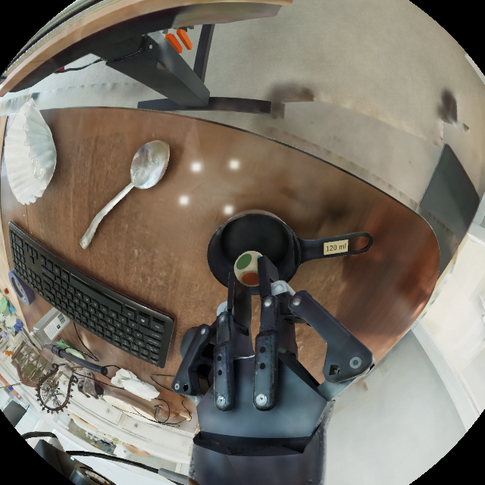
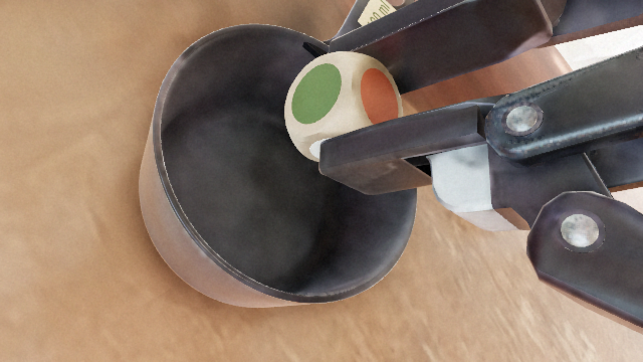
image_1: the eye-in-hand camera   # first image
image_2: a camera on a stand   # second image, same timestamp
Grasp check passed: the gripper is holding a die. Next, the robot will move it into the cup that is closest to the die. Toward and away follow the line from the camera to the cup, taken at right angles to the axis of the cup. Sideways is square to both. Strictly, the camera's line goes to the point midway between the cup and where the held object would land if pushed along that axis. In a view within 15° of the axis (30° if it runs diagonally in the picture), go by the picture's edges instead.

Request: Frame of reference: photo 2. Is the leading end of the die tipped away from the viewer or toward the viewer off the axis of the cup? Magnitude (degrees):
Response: Toward, 3°

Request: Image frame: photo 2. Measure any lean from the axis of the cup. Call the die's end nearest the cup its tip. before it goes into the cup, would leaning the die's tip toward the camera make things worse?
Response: yes

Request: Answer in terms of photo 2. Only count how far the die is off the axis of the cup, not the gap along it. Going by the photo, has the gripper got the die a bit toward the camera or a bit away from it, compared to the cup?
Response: A bit toward the camera, 2 mm.

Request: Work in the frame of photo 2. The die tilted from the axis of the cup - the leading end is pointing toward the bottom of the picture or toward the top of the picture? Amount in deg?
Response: Up, 18°

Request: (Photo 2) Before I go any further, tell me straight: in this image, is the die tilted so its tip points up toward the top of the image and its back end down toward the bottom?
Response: Yes

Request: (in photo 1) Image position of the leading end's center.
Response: (251, 259)

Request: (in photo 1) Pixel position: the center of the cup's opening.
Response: (253, 258)

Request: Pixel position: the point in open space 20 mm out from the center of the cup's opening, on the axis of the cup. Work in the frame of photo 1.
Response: (252, 269)

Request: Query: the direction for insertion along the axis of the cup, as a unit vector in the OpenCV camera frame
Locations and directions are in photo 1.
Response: [0.07, -0.38, 0.92]

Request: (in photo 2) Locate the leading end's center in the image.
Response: (312, 122)

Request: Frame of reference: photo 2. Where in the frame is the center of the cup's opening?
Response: (305, 148)

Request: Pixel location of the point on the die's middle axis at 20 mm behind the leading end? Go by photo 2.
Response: (375, 101)

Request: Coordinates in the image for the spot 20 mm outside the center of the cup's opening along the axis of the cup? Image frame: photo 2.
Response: (347, 112)

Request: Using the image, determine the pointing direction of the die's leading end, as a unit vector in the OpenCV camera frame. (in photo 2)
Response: [-0.74, 0.16, 0.65]

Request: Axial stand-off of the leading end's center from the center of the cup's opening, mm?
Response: 10 mm

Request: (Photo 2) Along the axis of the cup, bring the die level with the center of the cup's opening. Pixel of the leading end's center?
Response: (292, 141)

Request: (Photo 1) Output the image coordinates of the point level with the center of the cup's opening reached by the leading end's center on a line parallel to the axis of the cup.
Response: (252, 254)
